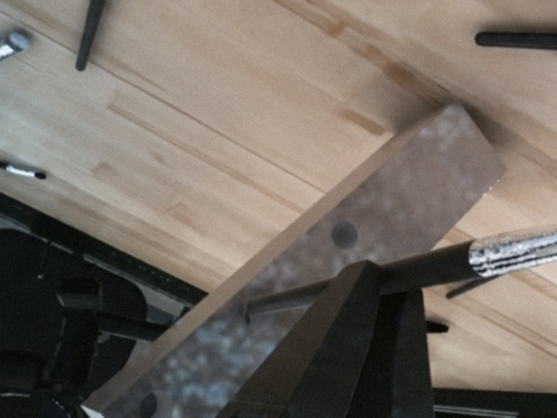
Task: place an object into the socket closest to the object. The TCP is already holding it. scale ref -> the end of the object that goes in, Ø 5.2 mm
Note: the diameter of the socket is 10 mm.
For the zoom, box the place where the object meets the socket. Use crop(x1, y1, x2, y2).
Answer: crop(200, 240, 300, 340)
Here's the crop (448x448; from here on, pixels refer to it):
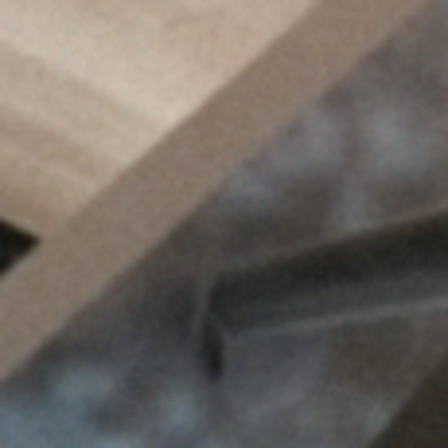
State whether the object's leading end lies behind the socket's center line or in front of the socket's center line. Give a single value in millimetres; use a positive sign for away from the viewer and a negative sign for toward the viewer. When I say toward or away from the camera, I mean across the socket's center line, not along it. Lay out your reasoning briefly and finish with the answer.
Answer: Leading end at (230, 302), socket at (262, 333)
Gap along the axis ≈ 1.0 mm
Pushed straight in, it lands at (224, 304)
Its miss has a component of 31.3 px toward the viewer
Scale that way ≈ 13.66 px/mm
Offset = 31.3 / 13.66 = 2.3 mm
So: -2.3
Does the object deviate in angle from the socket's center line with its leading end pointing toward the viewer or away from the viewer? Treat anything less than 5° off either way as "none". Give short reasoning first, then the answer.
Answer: If it were straight, the object would be seen about 21° from end-on
It's seen about 21° from end-on
Its tail end leans 21 - 21 = 0°
So: none
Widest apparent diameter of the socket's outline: 150 px
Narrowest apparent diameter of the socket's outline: 136 px
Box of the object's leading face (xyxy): [200, 270, 259, 335]
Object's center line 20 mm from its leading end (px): (343, 277)
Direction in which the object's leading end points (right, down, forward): [-0.39, 0.21, 0.90]
